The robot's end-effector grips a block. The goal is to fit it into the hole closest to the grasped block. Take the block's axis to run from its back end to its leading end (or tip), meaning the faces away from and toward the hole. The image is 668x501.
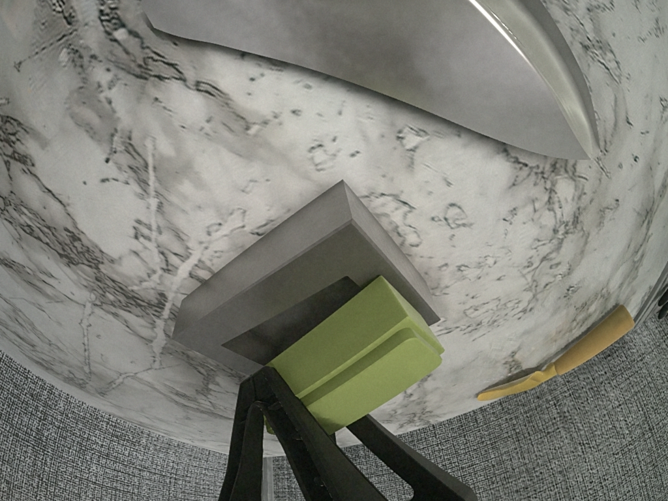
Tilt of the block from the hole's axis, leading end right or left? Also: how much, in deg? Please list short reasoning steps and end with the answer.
Leading end at (334,349)
20 mm back along its center line: (352,394)
If it were straight, that would be at (340,400)
The difference has a component of 11.7 px right
At about 3.03 px/mm, that's 11.7 / 3.03 = 3.9 mm
Its back end leans asin(3.9 / 20) = 11° that way, so its leading end points left
Answer: left, 11°
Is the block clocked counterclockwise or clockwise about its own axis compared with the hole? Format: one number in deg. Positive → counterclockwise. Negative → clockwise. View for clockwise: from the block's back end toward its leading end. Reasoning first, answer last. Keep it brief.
Across its leading end, its midline runs from (276,389) to (403,297)
Matched to the hole, that would run from (276,389) to (403,297)
So it's rolled about 0°
Answer: 0
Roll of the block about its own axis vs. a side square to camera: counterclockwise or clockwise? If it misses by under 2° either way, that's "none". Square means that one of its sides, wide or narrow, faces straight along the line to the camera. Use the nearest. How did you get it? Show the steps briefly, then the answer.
Across its leading end, its midline runs from (276,389) to (403,297)
Square to the camera, that would run from (255,375) to (412,318)
So it's rolled about 26° counterclockwise
Answer: counterclockwise
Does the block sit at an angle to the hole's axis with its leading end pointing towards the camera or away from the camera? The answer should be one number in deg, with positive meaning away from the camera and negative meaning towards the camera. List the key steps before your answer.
Leading end at (334,349)
20 mm back along its center line: (352,394)
If it were straight, that would be at (340,400)
The difference has a component of 2.7 px towards the camera
At about 0.98 px/mm, that's 2.7 / 0.98 = 2.8 mm
Its back end leans asin(2.8 / 20) = 8° that way, so its leading end points away from the camera
Answer: 8
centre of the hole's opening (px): (303,334)
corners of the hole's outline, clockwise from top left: (220,345), (346,275), (395,318), (275,371)
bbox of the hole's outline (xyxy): [220, 275, 395, 371]
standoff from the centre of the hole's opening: 8.1 mm
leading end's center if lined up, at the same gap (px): (303,353)
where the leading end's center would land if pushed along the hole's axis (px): (332,331)
